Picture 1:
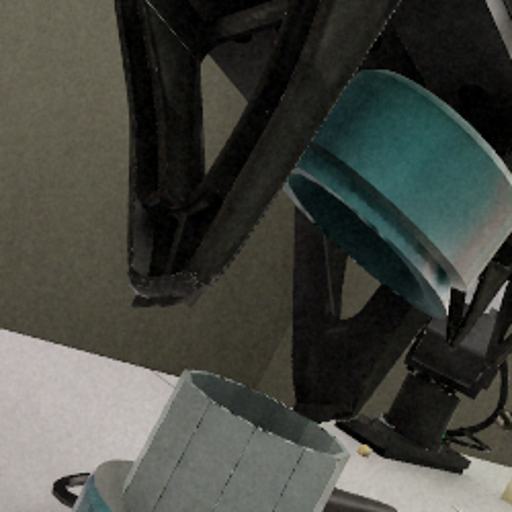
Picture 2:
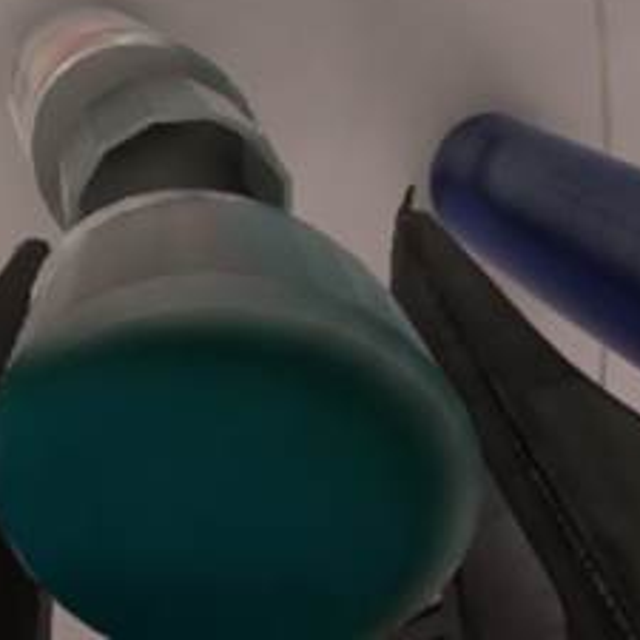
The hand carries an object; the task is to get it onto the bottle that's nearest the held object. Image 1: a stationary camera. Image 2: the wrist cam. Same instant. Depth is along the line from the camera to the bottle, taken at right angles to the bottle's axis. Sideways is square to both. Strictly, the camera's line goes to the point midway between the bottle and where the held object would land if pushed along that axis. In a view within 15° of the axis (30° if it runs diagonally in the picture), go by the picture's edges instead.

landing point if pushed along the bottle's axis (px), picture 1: x=267, y=405
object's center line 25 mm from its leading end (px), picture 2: x=210, y=545
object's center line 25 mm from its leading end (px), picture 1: x=444, y=142
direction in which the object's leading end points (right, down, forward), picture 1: [-0.66, 0.72, -0.20]
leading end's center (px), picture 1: x=354, y=239
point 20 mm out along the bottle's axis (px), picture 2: x=221, y=285
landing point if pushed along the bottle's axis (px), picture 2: x=158, y=249
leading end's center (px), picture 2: x=219, y=385
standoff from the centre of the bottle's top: 32.9 mm

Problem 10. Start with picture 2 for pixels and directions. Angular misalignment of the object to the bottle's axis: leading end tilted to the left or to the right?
right

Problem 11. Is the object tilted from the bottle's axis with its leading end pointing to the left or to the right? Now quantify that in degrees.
right, 12°

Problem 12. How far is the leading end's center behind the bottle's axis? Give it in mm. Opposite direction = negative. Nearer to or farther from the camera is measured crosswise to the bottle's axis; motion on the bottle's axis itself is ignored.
3.0

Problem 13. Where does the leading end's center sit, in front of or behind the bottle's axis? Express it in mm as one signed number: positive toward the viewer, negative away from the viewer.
-3.0
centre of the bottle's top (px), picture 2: x=184, y=217
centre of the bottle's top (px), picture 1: x=267, y=412

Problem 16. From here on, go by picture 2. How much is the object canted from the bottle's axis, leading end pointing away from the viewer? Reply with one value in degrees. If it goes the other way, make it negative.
11

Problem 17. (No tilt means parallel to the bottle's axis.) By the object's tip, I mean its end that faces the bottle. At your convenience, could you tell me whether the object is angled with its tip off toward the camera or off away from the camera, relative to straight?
Away
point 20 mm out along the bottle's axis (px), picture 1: x=323, y=305

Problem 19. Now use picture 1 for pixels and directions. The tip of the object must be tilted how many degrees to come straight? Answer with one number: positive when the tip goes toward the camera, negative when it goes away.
-6°
